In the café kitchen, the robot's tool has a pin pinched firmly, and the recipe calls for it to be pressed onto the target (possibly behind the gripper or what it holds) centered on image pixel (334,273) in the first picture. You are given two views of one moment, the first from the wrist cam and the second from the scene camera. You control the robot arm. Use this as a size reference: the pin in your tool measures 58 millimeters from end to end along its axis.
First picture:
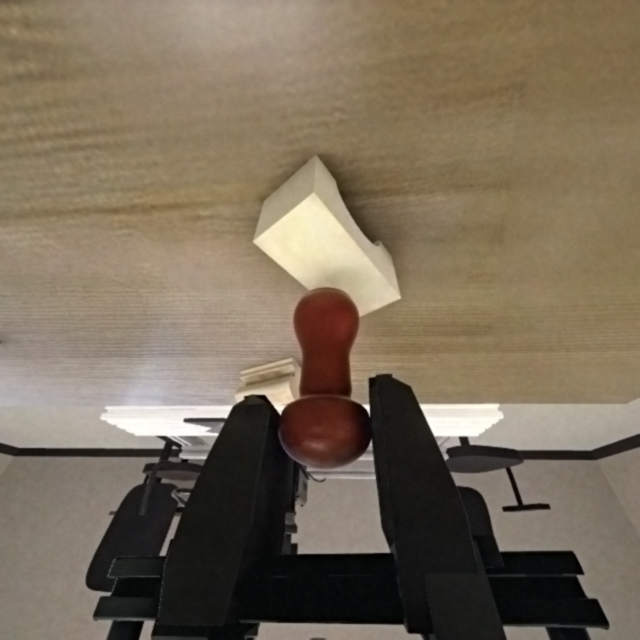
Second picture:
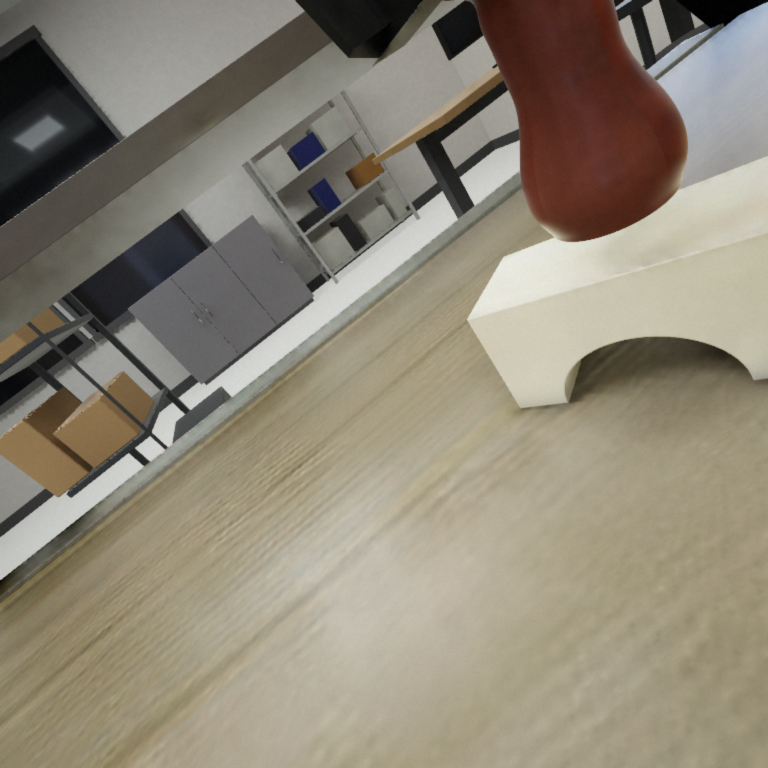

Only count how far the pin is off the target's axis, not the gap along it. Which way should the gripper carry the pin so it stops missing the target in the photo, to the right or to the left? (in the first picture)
It should carry it to the right.

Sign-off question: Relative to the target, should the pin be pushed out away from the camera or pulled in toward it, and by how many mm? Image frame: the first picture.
In toward the camera, 8.1 mm

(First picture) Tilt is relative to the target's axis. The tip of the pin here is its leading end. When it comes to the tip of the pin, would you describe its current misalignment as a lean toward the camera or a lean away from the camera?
Toward

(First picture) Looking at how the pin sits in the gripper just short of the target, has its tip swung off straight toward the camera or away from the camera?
Its tip has swung 3° toward the camera.
